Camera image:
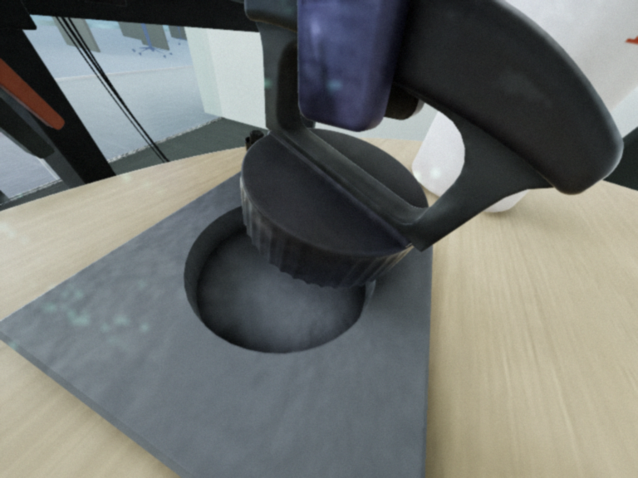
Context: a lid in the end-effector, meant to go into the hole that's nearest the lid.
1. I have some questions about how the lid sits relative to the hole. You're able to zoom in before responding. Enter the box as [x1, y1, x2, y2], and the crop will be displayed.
[110, 30, 500, 420]
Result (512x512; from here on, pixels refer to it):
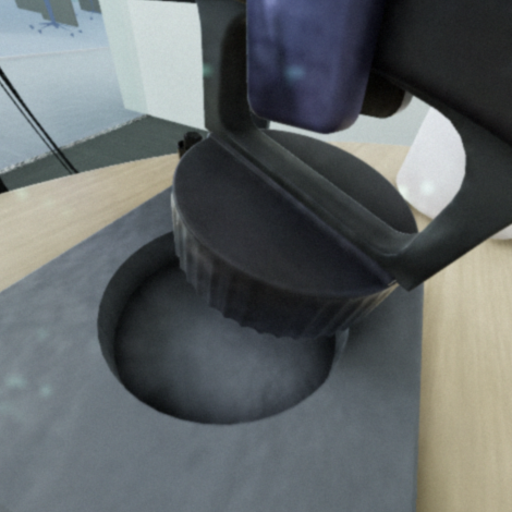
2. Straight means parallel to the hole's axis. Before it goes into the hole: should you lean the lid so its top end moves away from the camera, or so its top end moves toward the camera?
away
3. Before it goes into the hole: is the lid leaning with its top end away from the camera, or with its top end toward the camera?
toward
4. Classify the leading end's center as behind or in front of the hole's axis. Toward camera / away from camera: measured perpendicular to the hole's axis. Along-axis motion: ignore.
behind
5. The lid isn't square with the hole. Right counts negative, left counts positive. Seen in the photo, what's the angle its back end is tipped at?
-5°
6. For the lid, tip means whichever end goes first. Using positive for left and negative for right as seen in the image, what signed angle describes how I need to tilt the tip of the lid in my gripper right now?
-5°
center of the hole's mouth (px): (232, 292)
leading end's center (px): (284, 243)
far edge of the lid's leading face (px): (288, 183)
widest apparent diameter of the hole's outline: 252 px
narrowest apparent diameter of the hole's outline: 201 px
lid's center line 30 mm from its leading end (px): (314, 160)
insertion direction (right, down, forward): [-0.13, 0.68, 0.72]
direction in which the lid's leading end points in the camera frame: [-0.21, 0.59, 0.78]
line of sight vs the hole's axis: 39 degrees
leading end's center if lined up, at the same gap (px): (233, 275)
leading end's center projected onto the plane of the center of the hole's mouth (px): (280, 259)
